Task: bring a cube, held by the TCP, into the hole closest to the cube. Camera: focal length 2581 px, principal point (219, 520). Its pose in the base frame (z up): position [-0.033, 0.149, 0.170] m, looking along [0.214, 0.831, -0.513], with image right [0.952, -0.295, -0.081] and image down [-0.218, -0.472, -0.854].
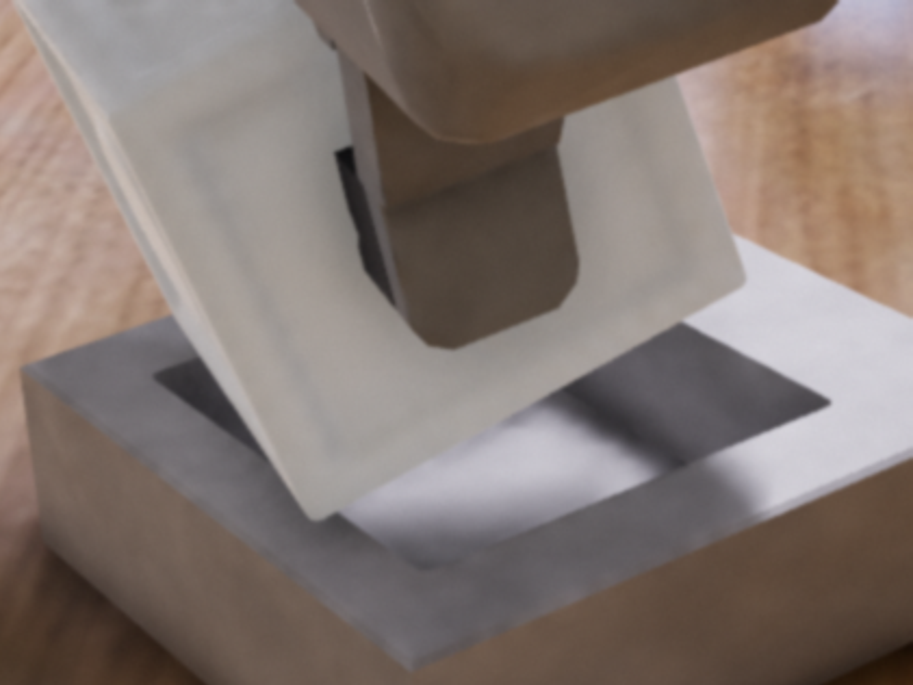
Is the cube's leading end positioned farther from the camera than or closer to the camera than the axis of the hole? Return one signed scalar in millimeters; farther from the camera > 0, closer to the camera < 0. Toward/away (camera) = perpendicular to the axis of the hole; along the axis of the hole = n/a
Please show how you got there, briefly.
Leading end at (444, 306), hole at (481, 388)
Gap along the axis ≈ 10.5 mm
Pushed straight in, it lands at (447, 386)
Its miss has a component of 3.5 px farther from the camera
Scale that way ≈ 4.05 px/mm
Offset = 3.5 / 4.05 = 0.9 mm
So: +0.9
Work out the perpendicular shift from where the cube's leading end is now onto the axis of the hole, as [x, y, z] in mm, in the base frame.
[3.3, -2.2, 0.0]
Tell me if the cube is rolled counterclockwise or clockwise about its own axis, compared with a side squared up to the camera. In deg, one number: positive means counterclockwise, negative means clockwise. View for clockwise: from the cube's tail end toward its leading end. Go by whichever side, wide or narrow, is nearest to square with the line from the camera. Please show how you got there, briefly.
Across its leading end, its midline runs from (240, 418) to (647, 194)
Square to the camera, that would run from (232, 400) to (661, 210)
So it's rolled about 10° counterclockwise
So: +10
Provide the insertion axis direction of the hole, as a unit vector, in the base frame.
[0.00, 0.00, -1.00]
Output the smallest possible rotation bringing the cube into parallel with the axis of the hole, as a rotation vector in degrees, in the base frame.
[0, 19, 0]
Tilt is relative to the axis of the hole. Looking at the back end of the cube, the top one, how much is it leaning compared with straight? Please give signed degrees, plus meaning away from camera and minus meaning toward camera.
-7°
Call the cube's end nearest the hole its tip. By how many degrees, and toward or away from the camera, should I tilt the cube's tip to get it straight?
7 degrees, toward the camera.
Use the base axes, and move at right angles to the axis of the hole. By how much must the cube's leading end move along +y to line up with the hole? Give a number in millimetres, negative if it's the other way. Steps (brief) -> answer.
Move right ≈ 3.9 mm, along [0.93, -0.36, 0.00]
Move farther from the camera ≈ -0.9 mm, along [0.36, 0.93, 0.00]
y: 3.9 × -0.36 + -0.9 × 0.93 = -2.2 mm
So: -2.2
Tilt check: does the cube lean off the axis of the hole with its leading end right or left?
Right
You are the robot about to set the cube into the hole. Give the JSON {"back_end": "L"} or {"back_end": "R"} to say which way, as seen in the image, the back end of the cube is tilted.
{"back_end": "L"}
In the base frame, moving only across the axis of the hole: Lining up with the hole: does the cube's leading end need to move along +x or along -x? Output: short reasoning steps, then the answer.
Move right ≈ 3.9 mm, along [0.93, -0.36, 0.00]
Move farther from the camera ≈ -0.9 mm, along [0.36, 0.93, 0.00]
x: 3.9 × 0.93 + -0.9 × 0.36 = 3.3 mm
So: +x
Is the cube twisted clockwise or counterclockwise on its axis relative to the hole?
Clockwise
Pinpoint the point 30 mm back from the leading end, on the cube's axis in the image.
(350, 90)
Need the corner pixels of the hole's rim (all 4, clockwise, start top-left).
(147, 375), (528, 240), (836, 403), (422, 573)
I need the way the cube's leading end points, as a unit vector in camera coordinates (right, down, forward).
[0.39, 0.74, 0.55]
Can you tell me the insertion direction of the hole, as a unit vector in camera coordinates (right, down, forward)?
[0.08, 0.85, 0.51]
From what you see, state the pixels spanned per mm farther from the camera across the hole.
4.1
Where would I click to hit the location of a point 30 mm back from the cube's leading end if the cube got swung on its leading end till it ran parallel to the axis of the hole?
(434, 59)
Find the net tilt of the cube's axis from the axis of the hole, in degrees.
19°
